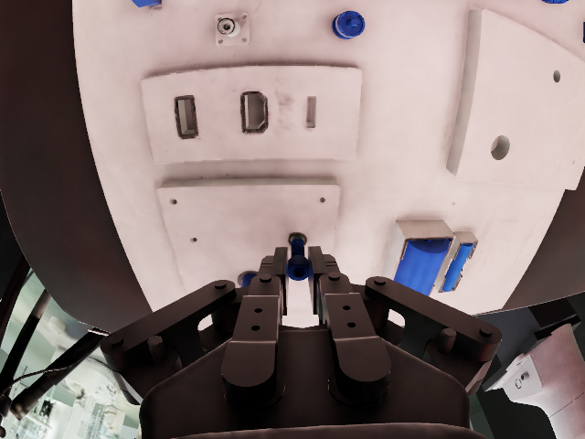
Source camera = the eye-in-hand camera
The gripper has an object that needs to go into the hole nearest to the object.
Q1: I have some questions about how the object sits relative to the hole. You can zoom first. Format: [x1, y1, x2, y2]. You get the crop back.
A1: [250, 190, 350, 290]
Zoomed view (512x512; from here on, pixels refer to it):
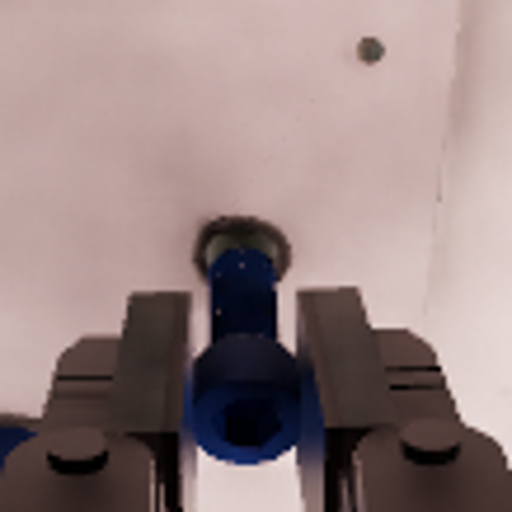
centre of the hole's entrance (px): [240, 256]
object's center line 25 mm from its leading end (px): [246, 406]
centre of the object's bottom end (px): [241, 271]
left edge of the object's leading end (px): [208, 273]
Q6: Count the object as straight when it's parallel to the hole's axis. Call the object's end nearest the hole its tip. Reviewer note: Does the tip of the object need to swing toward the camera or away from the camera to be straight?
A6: The tip needs to swing 2.3° toward the camera.
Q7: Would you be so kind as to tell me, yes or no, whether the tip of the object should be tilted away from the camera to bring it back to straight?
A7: No
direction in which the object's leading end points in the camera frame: [-0.01, -0.51, 0.86]
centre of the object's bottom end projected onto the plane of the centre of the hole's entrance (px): [240, 254]
